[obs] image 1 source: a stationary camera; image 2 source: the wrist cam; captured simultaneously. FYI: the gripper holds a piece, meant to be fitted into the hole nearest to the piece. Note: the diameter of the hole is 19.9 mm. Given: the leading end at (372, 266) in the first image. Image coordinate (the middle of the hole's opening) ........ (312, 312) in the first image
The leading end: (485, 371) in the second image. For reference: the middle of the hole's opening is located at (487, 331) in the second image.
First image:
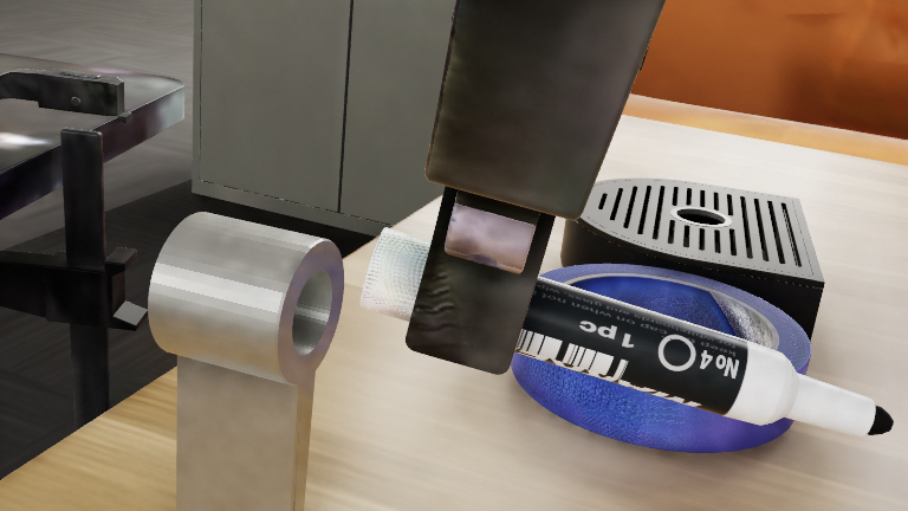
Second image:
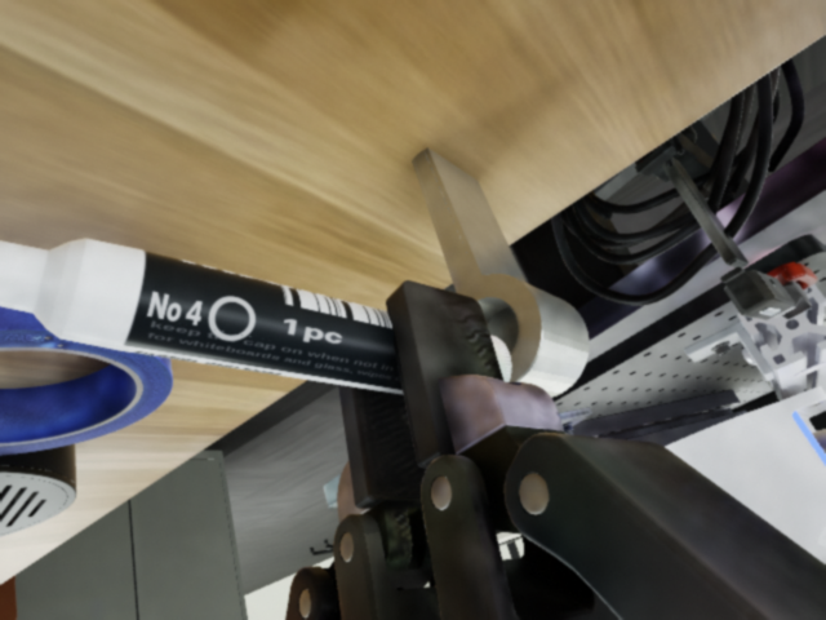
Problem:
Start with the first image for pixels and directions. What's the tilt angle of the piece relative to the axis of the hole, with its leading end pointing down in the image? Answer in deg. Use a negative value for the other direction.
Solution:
-4

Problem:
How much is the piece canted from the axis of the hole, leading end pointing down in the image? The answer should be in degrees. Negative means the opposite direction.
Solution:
-4

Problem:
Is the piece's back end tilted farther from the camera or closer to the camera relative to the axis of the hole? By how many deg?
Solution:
Farther, 15°

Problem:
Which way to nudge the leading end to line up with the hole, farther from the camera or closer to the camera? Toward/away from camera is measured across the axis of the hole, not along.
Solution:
Farther

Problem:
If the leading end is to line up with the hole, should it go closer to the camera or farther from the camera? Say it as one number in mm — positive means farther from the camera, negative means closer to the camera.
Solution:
+9

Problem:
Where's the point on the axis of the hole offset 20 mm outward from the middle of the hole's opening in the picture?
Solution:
(394, 332)

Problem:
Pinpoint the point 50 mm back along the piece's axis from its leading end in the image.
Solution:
(594, 334)

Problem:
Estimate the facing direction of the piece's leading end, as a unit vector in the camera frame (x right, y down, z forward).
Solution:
[-0.96, -0.29, 0.02]

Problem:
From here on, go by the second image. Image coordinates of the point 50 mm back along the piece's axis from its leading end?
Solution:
(300, 334)

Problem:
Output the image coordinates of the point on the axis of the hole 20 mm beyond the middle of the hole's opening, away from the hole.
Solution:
(446, 320)

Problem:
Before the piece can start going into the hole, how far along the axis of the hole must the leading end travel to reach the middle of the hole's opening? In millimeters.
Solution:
15 mm

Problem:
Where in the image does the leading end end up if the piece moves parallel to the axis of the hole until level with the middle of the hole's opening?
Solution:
(514, 376)

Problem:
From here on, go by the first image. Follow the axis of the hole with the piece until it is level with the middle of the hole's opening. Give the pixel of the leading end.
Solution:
(311, 253)
